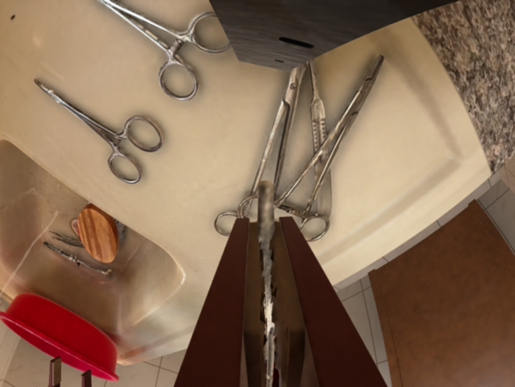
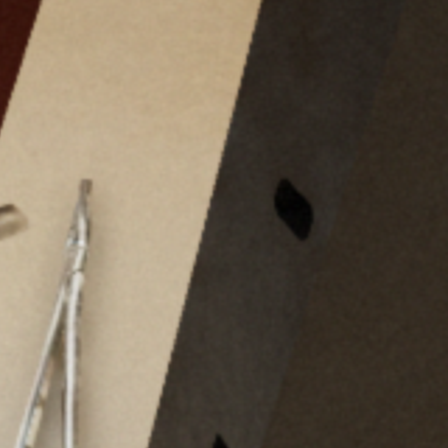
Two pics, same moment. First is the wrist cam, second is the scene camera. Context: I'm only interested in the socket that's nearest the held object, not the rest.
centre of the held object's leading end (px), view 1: (265, 181)
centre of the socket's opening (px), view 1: (296, 42)
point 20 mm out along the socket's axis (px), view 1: (273, 137)
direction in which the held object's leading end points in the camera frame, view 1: [-0.03, -0.89, -0.46]
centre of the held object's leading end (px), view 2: (22, 216)
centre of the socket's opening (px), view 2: (293, 209)
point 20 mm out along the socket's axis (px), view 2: (111, 226)
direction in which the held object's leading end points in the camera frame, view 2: [0.70, -0.30, 0.64]
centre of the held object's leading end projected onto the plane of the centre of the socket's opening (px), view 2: (299, 191)
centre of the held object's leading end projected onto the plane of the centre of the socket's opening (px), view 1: (298, 40)

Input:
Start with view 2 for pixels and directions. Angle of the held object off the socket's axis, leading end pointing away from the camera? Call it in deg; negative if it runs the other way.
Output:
+8

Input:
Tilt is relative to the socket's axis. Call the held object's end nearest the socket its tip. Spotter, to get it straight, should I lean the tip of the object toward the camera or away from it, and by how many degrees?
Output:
Toward the camera, 8°

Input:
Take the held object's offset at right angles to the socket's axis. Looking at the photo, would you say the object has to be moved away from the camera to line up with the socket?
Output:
Yes

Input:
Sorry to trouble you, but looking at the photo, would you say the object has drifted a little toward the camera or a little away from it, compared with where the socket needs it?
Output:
toward

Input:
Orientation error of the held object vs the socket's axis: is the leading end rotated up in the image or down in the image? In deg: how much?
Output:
12° up

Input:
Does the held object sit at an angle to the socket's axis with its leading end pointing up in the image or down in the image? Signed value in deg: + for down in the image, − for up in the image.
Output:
-12

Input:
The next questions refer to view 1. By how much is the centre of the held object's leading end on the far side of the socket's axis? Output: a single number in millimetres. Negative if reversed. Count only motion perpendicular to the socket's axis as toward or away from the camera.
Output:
-2

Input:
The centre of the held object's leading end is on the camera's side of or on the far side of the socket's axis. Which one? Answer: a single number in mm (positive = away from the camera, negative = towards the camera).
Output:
-2
